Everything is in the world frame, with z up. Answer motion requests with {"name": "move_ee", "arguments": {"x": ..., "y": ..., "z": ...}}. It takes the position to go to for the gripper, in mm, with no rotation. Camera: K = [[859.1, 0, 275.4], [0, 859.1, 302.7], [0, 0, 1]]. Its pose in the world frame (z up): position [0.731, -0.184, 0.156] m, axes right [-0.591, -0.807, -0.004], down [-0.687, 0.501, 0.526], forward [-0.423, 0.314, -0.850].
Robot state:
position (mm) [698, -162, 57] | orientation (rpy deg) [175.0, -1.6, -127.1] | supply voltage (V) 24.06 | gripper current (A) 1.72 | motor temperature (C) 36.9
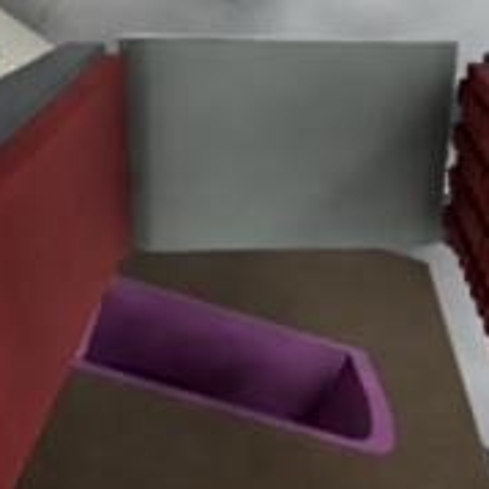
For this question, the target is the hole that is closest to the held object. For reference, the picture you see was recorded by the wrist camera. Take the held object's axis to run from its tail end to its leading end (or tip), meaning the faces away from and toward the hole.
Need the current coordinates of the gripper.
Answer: [698, -162, 57]
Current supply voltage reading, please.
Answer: 24.06 V
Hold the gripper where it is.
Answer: {"name": "move_ee", "arguments": {"x": 698, "y": -162, "z": 57}}
